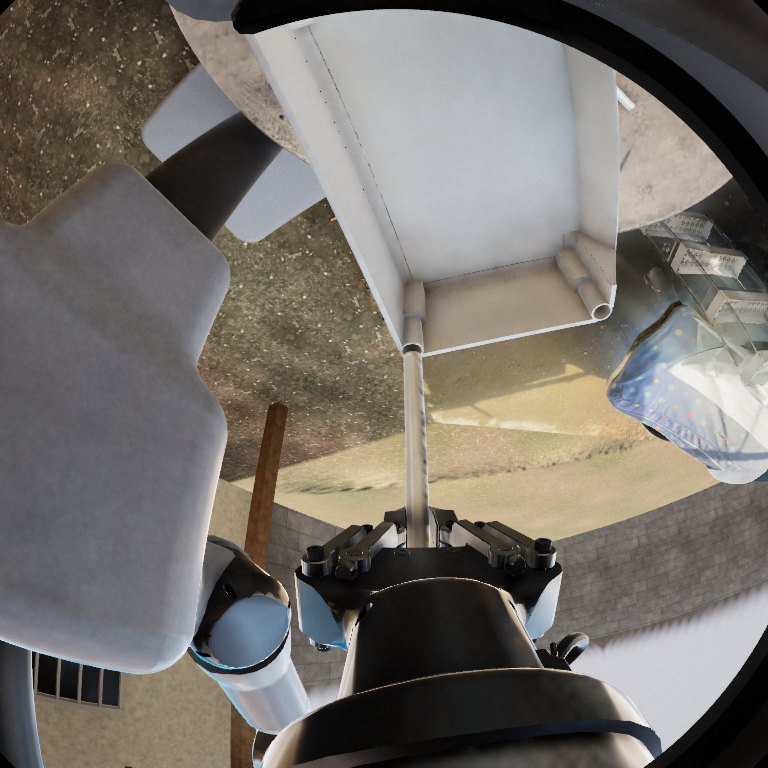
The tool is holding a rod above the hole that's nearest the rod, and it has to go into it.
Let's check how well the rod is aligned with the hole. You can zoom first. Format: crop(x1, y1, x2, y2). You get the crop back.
crop(350, 320, 450, 420)
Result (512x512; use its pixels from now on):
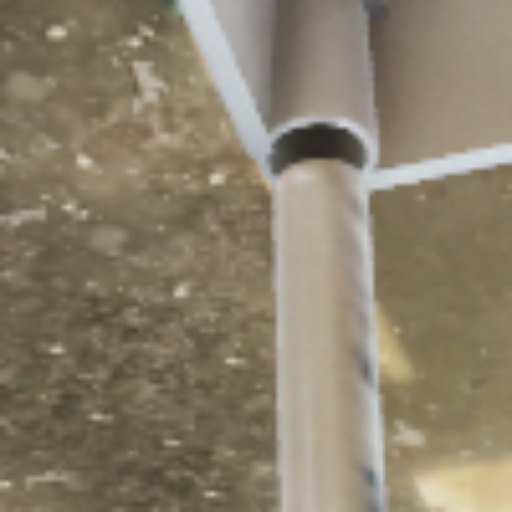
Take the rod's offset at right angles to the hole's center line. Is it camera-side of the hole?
No.
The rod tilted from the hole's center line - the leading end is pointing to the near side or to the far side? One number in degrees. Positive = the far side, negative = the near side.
-4
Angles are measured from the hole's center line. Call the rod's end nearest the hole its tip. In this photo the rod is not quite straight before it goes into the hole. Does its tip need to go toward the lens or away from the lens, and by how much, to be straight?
Away from the lens, 4°
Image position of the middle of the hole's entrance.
(317, 157)
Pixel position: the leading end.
(320, 187)
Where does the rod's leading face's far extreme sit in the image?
(322, 215)
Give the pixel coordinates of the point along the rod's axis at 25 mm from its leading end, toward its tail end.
(326, 324)
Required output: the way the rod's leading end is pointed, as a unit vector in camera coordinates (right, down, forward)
[0.01, -0.83, 0.55]
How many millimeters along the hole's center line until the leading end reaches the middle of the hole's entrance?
3 mm
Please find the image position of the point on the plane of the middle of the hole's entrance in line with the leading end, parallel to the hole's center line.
(319, 174)
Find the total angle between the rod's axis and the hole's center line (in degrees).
4
